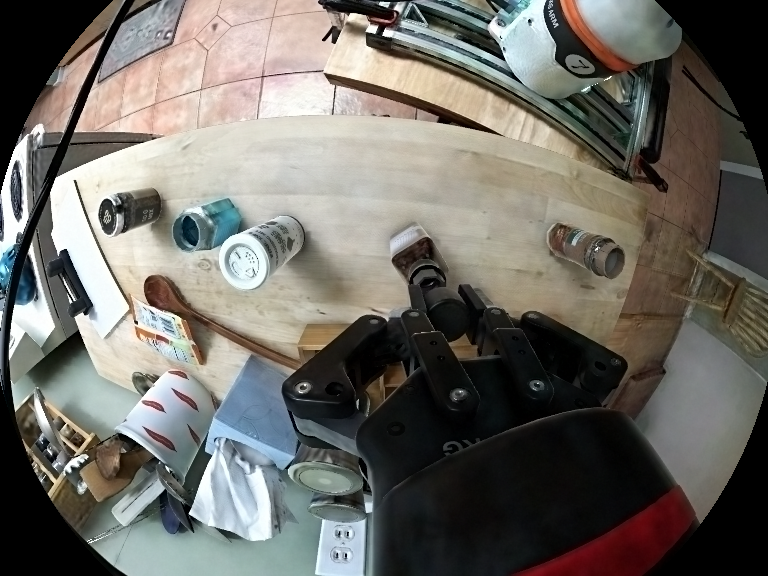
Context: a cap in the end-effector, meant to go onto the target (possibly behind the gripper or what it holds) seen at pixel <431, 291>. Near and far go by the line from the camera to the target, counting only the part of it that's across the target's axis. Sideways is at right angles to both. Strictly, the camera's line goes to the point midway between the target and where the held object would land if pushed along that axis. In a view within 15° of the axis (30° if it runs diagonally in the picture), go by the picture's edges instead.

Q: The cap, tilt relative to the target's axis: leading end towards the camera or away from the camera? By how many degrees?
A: 0°
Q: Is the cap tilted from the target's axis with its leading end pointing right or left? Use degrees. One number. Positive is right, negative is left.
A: 0
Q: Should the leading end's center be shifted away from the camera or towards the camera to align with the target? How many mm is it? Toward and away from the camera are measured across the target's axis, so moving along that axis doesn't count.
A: towards, 3 mm
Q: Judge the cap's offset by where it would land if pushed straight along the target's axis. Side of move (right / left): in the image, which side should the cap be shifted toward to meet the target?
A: Left
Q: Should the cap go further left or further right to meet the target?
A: left
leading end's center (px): (441, 307)
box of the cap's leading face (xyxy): [419, 286, 462, 327]
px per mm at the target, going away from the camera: 1.4
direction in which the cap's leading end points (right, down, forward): [0.00, -0.37, 0.93]
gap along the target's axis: 20 mm
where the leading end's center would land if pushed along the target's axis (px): (435, 294)
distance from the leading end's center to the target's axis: 4 mm
